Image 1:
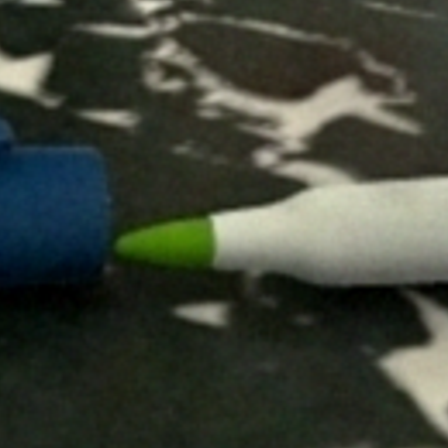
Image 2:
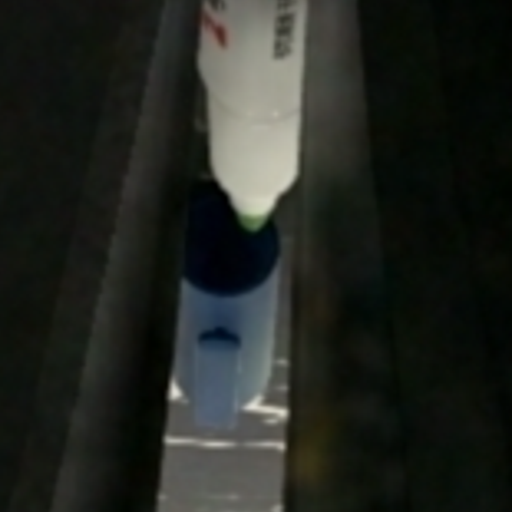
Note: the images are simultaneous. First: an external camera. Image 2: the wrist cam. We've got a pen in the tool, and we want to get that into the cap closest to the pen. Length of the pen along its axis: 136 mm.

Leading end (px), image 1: [115, 247]
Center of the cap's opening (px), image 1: [94, 213]
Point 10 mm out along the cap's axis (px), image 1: [215, 210]
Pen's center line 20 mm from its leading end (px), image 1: [358, 233]
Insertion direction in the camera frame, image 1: [-0.99, 0.02, -0.10]
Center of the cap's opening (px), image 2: [226, 244]
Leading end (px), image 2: [251, 224]
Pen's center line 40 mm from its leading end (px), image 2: [262, 42]
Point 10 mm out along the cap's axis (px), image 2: [227, 205]
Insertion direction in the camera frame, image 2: [-0.03, 0.54, 0.84]
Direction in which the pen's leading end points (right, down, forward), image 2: [-0.02, 0.51, 0.86]
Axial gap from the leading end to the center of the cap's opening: 1.3 mm
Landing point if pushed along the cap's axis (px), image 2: [251, 228]
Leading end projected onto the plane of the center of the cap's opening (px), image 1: [99, 247]

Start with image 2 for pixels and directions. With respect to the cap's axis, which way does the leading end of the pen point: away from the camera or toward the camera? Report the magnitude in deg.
Away, 1.5°

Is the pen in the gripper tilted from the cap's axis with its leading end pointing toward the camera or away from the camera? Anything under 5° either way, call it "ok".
ok

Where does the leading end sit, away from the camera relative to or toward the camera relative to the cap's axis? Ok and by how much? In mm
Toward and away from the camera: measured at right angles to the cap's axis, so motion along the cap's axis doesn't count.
Away, 1.8 mm

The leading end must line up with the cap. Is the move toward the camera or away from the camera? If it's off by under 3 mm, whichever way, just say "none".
none

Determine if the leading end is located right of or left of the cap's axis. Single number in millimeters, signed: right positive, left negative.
2.4

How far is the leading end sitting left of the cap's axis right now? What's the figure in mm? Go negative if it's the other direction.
-2.4

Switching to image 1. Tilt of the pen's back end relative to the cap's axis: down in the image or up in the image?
Up

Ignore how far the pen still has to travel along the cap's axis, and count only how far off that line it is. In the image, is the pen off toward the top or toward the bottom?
Bottom

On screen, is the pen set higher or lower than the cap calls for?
lower
